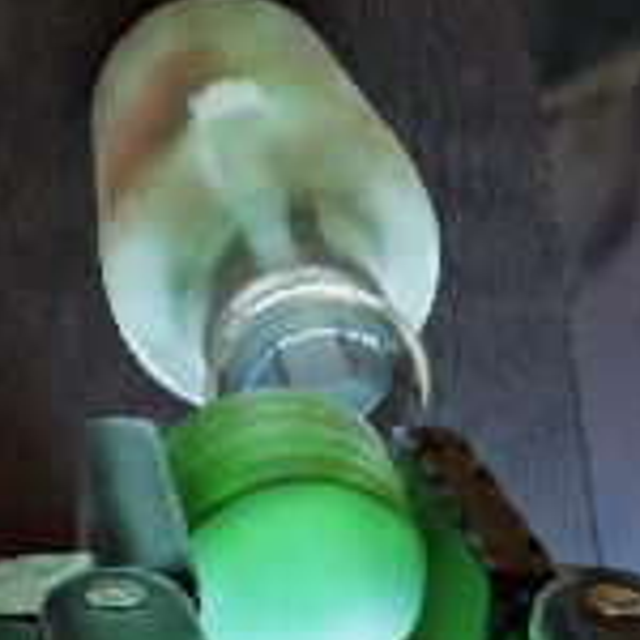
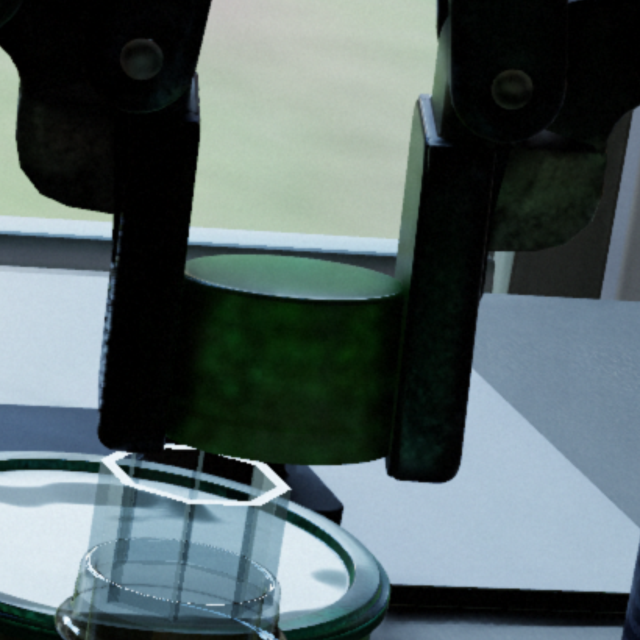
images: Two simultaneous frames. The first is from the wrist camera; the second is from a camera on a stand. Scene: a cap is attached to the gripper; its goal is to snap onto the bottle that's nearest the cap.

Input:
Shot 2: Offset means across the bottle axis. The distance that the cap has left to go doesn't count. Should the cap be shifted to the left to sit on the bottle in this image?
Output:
Yes
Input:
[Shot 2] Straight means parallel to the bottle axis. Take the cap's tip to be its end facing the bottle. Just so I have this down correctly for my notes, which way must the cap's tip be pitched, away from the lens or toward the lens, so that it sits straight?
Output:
Away
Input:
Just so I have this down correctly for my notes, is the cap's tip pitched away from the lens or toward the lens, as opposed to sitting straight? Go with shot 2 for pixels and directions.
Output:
Toward
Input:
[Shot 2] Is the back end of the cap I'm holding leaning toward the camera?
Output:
No.
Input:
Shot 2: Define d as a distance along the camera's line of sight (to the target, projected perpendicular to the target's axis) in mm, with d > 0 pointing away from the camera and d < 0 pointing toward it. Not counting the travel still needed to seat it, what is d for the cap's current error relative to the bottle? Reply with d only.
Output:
3.2
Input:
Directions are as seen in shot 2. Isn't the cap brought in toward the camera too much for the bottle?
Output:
No
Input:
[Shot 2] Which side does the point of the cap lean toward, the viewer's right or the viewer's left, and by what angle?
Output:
The viewer's right, 3°
